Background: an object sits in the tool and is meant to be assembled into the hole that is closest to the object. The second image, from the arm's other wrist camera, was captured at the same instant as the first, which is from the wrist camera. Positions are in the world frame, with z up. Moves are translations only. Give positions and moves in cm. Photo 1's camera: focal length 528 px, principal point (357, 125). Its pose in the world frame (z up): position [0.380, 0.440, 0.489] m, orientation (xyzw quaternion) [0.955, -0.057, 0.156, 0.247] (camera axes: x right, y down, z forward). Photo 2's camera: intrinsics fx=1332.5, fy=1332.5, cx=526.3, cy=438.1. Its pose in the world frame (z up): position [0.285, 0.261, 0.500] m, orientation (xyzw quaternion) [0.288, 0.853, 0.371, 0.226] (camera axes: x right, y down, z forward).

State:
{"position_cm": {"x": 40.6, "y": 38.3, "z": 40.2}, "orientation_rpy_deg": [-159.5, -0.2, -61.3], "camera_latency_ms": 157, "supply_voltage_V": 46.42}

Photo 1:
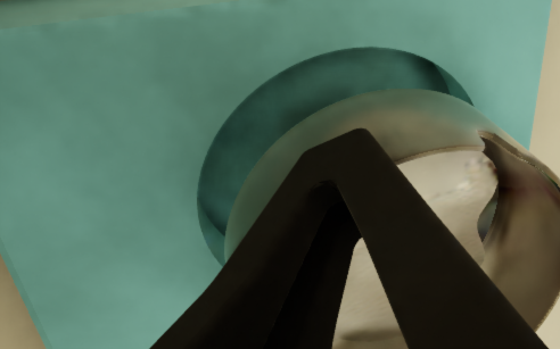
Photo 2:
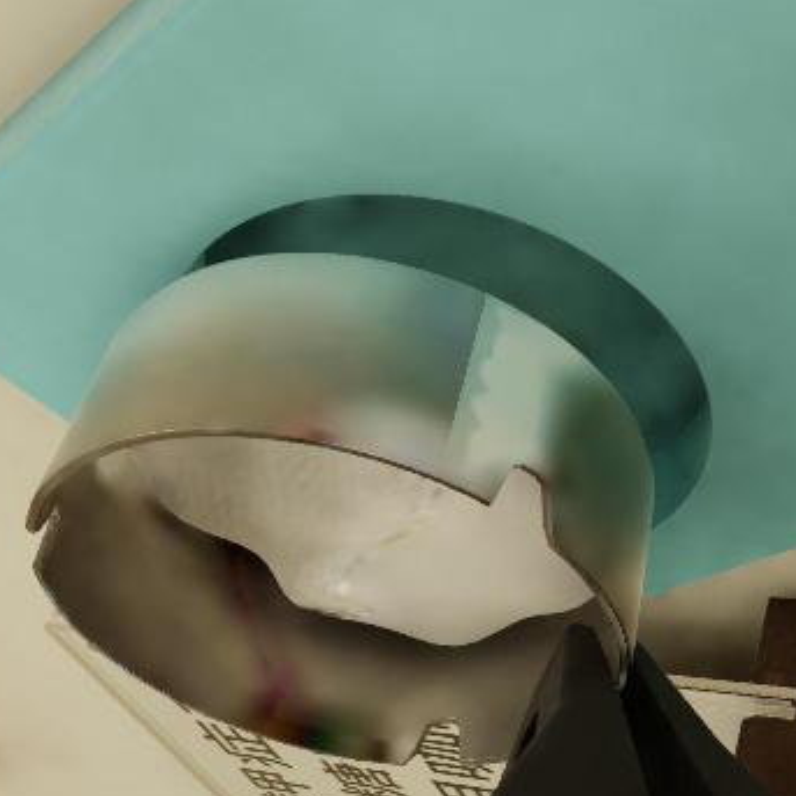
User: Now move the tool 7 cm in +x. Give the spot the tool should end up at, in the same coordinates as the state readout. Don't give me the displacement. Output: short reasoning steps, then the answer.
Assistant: Now at {"x": 40.6, "y": 38.3, "z": 40.2}
Move by {"x": 7.0, "y": 0.0, "z": 0.0}
x: 40.6 + 7.0 = 47.6
y: 38.3 + 0.0 = 38.3
z: 40.2 + 0.0 = 40.2
Answer: {"x": 47.6, "y": 38.3, "z": 40.2}

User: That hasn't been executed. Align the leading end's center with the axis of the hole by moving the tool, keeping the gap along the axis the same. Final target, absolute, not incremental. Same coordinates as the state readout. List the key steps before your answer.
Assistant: Now at {"x": 40.6, "y": 38.3, "z": 40.2}
Move by {"x": -0.3, "y": 0.5, "z": 0.0}
x: 40.6 - 0.3 = 40.3
y: 38.3 + 0.5 = 38.8
z: 40.2 + 0.0 = 40.2
Answer: {"x": 40.3, "y": 38.8, "z": 40.2}
